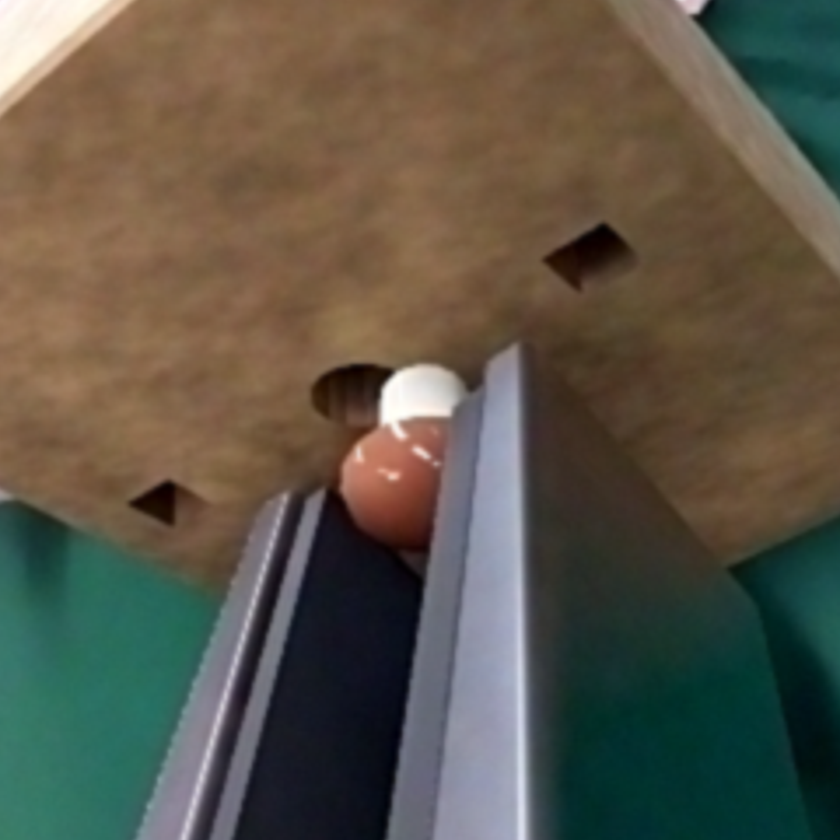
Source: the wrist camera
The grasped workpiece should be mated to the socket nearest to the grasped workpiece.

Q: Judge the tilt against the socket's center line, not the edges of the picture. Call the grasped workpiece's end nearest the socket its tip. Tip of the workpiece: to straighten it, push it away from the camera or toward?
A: Toward
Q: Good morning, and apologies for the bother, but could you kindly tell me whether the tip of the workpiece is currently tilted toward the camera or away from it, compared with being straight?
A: Away
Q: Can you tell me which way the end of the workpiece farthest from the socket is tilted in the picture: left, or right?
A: Left
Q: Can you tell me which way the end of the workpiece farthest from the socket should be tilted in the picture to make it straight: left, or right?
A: Right
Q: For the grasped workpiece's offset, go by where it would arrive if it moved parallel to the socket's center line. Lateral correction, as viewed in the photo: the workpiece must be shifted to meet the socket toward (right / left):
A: Left
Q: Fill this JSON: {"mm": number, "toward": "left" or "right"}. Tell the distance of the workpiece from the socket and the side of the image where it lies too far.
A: {"mm": 5, "toward": "right"}
